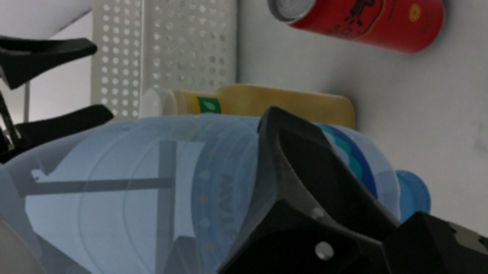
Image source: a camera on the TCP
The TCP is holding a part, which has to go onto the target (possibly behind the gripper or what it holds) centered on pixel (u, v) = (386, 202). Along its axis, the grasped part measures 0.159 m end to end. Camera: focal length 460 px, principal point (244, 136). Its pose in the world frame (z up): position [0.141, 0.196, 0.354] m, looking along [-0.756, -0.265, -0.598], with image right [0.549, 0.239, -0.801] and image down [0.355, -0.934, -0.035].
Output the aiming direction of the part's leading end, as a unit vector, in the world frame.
[-0.05, -0.02, -1.00]
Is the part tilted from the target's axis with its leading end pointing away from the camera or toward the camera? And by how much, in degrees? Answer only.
3° away
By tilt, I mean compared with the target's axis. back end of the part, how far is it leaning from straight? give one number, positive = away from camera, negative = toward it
-3°
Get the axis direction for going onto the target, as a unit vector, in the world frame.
[0.00, 0.00, -1.00]
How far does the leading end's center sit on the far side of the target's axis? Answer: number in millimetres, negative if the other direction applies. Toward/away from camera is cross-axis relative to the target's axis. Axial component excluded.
-2.8
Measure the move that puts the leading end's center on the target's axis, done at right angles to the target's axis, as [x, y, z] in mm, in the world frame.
[-0.7, -4.2, 0.0]
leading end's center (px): (345, 198)
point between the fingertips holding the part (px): (243, 194)
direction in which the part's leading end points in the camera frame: [0.77, 0.04, 0.64]
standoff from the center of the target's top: 32.8 mm
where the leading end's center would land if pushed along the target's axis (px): (390, 195)
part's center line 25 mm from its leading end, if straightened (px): (305, 201)
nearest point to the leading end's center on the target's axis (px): (341, 205)
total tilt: 3°
